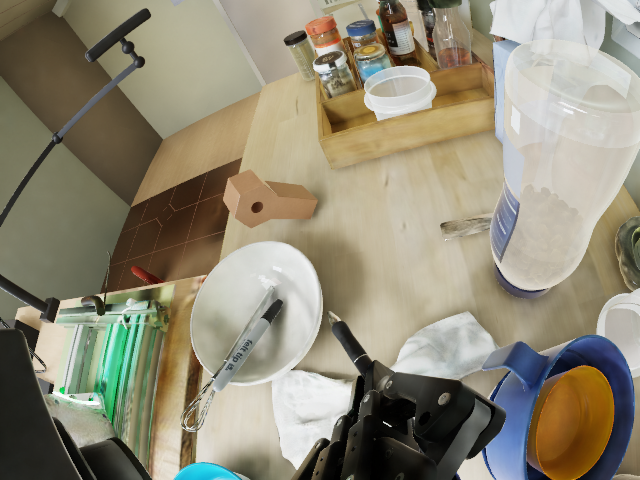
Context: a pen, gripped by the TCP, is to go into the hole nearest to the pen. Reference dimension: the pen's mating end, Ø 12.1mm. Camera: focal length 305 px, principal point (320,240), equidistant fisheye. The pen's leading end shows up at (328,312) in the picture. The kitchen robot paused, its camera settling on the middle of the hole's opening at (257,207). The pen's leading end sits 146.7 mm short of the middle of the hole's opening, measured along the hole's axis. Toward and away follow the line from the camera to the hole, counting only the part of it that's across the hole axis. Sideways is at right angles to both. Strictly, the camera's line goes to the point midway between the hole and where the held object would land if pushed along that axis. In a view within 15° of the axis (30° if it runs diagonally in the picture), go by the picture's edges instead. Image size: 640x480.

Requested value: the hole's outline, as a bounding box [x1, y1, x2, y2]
[251, 201, 263, 213]
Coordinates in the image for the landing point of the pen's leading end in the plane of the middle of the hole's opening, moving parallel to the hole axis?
(253,212)
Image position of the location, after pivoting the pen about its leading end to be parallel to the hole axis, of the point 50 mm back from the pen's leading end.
(368,362)
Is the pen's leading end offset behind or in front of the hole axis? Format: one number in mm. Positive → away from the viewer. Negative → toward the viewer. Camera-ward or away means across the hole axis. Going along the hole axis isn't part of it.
+2.1
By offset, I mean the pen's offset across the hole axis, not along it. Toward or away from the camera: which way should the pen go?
Toward the camera
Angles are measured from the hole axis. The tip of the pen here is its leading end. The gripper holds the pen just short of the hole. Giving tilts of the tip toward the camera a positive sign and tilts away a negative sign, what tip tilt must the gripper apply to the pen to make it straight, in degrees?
+5°
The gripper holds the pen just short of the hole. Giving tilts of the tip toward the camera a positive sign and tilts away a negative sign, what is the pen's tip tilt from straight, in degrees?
-5°
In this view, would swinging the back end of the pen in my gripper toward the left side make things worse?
Yes
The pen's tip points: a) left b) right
b
